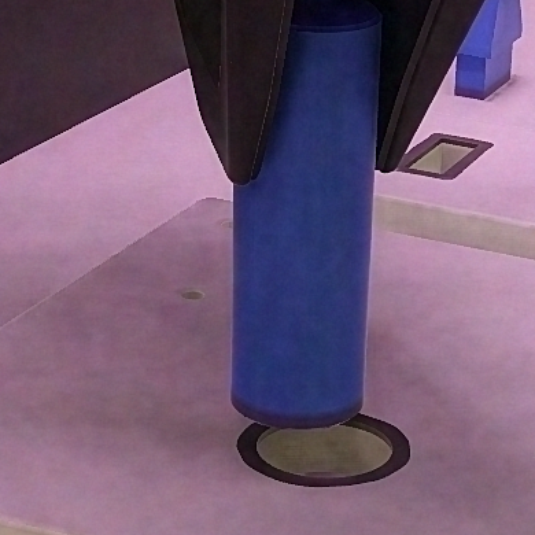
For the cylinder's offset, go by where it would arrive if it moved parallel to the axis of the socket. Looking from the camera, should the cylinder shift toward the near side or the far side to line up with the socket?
Far side

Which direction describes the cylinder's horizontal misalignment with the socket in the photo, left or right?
Left

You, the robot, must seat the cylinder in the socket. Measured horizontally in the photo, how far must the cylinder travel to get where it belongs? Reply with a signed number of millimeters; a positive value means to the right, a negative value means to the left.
+3.5 mm
